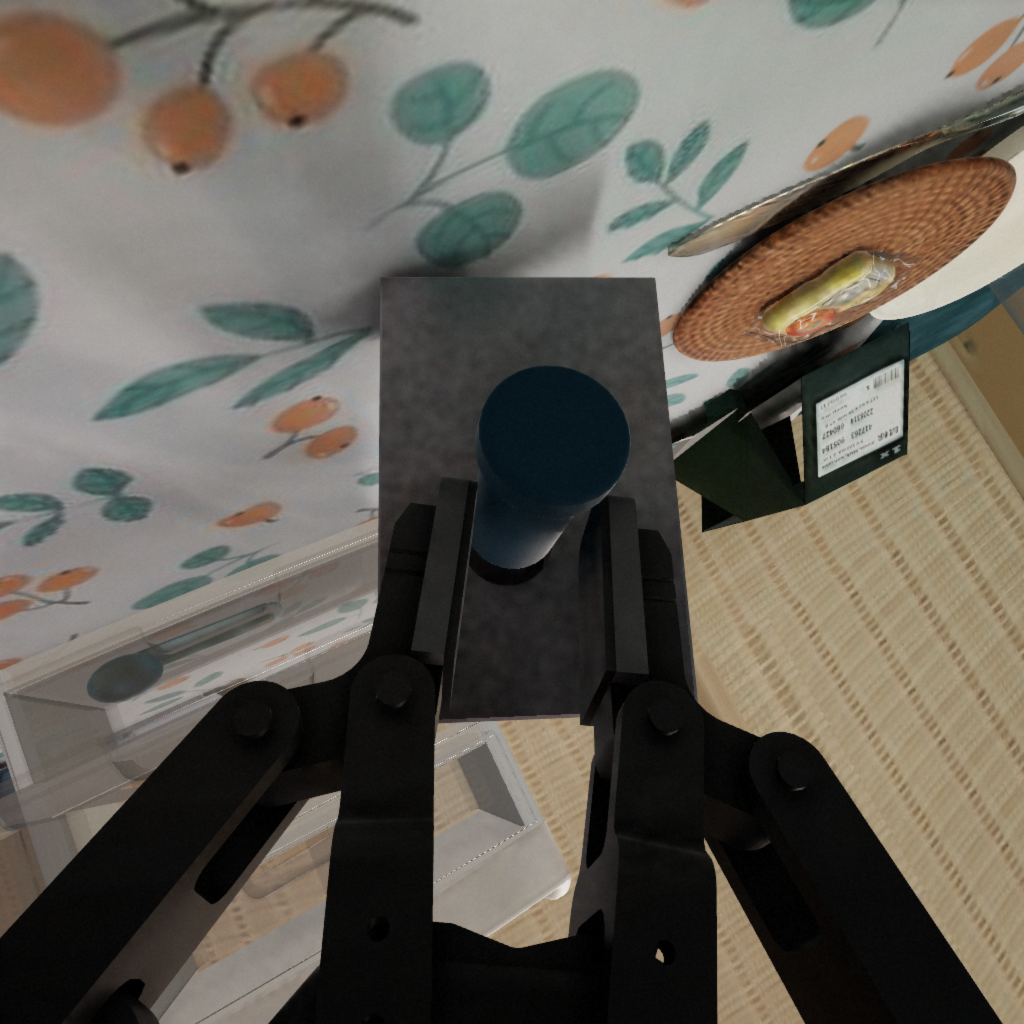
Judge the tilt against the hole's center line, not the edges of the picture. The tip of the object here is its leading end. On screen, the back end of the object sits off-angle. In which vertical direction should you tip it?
Down
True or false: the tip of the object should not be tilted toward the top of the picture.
False
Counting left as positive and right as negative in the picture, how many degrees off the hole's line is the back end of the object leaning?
-6°
